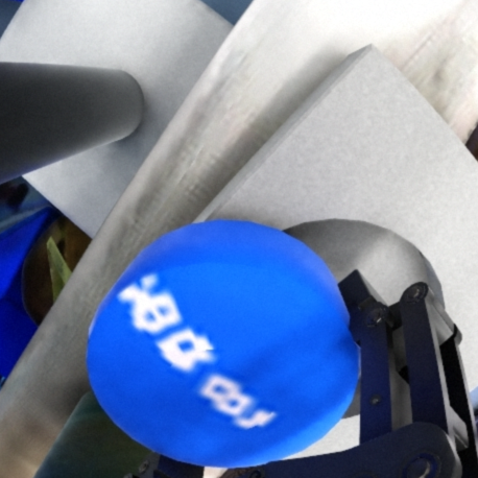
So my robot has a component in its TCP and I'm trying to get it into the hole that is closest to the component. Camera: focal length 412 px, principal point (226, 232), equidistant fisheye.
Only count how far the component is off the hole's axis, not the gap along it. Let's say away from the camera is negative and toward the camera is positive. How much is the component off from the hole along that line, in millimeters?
+4 mm

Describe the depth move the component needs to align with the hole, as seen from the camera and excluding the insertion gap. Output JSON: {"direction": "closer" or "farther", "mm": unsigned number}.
{"direction": "farther", "mm": 4}

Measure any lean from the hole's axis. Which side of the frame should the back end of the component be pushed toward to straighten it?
Left

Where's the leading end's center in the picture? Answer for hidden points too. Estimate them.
(227, 331)

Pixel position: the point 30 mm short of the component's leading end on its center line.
(220, 397)

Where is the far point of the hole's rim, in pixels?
(319, 421)

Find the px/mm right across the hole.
3.1

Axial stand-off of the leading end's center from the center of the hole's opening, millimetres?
4 mm

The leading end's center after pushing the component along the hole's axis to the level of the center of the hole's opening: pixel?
(229, 325)
